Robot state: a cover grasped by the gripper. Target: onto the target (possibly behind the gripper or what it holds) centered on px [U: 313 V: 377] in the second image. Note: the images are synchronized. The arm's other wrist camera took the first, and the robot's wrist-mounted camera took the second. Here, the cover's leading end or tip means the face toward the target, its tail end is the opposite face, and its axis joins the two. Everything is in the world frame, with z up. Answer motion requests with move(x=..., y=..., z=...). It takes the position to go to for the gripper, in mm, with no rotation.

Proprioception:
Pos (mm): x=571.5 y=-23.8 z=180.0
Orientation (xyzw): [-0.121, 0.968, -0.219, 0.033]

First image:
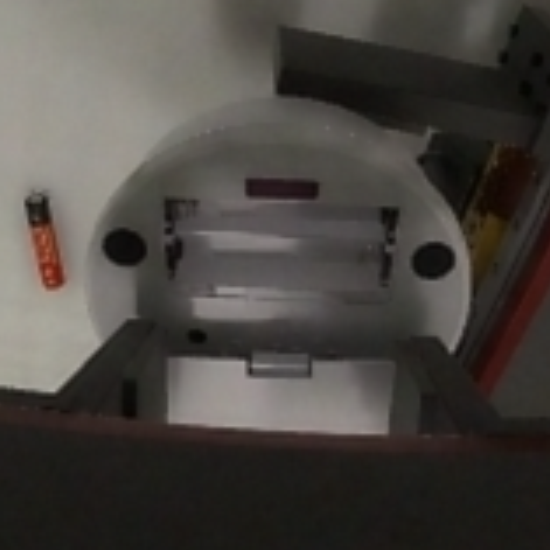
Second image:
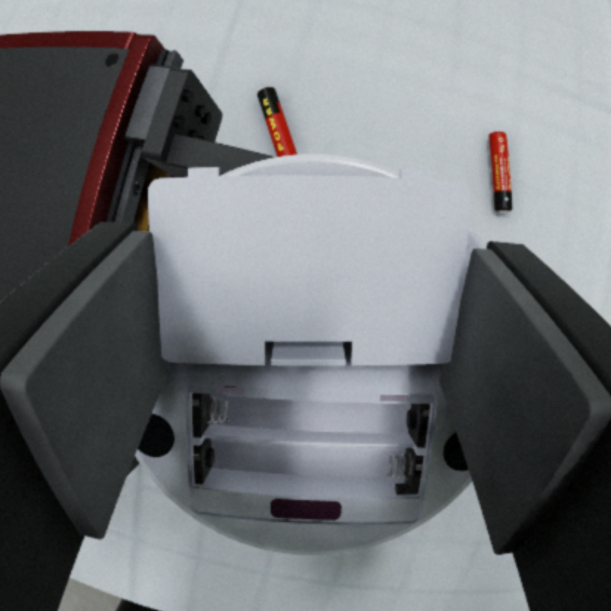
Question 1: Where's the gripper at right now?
x=571.5 y=-23.8 z=180.0

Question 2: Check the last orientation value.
[-0.121, 0.968, -0.219, 0.033]

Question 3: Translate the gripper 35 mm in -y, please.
move(x=571.5, y=-58.8, z=180.0)
